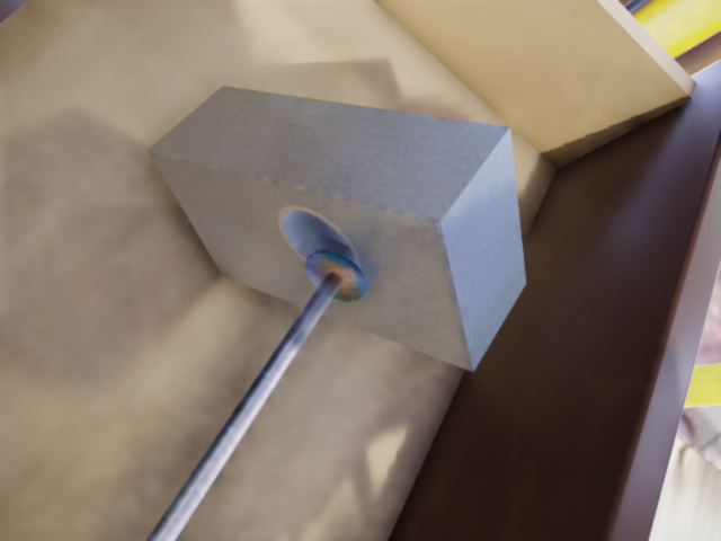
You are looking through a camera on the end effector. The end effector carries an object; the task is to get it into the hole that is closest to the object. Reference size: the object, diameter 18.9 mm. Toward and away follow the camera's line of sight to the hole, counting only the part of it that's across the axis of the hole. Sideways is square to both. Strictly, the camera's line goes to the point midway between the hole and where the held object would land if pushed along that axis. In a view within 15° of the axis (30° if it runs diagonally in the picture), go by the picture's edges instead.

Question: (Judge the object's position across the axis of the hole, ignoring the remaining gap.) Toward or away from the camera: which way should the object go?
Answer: Toward the camera

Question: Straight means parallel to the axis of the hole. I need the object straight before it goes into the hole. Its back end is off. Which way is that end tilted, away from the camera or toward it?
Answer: Toward the camera.

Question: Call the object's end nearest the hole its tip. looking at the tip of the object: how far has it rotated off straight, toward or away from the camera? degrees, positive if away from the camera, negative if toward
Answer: +8°

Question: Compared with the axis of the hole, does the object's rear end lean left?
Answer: no

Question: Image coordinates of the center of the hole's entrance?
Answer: (318, 244)

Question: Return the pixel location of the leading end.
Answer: (337, 273)

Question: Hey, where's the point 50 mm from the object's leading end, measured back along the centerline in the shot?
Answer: (238, 423)

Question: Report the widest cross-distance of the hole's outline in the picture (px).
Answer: 89 px

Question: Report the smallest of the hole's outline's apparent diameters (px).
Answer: 42 px

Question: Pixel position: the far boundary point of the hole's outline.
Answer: (306, 260)

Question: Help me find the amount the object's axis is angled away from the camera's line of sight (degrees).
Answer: 56°

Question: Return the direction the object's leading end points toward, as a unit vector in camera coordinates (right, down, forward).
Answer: [0.44, -0.68, 0.58]

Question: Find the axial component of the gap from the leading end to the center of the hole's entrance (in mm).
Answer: 2 mm

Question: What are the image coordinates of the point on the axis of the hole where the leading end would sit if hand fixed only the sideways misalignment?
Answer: (313, 250)

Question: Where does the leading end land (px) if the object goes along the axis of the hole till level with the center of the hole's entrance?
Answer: (342, 268)
